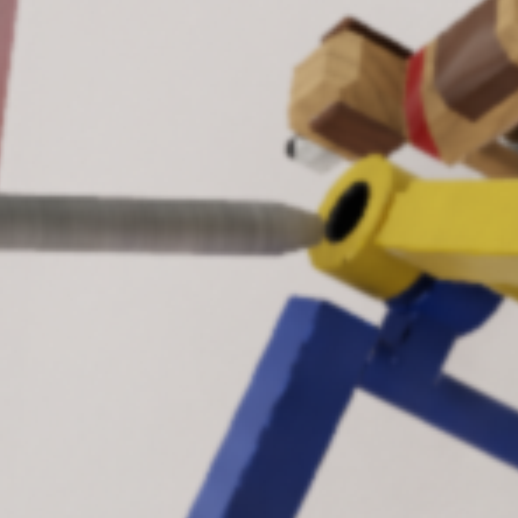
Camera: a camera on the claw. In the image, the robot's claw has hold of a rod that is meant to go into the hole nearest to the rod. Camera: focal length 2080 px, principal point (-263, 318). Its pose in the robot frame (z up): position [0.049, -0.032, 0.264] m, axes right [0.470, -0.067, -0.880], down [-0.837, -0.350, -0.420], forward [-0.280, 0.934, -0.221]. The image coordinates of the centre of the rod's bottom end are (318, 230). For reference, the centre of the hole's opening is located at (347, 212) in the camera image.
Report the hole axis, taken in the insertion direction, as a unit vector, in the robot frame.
[0.00, 0.00, -1.00]
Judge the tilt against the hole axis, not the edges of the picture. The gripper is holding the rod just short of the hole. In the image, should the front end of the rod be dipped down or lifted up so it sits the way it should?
down
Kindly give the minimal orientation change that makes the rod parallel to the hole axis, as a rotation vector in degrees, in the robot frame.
[-7, 23, 0]
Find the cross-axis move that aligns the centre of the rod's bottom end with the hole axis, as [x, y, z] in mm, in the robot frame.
[3.1, 1.0, 0.0]
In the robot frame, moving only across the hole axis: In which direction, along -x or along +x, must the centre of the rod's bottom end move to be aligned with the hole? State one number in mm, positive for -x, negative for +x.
-3.1
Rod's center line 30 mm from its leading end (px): (55, 223)
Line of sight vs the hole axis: 64 deg
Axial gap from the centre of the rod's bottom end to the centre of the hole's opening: 2.2 mm
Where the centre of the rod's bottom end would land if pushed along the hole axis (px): (334, 238)
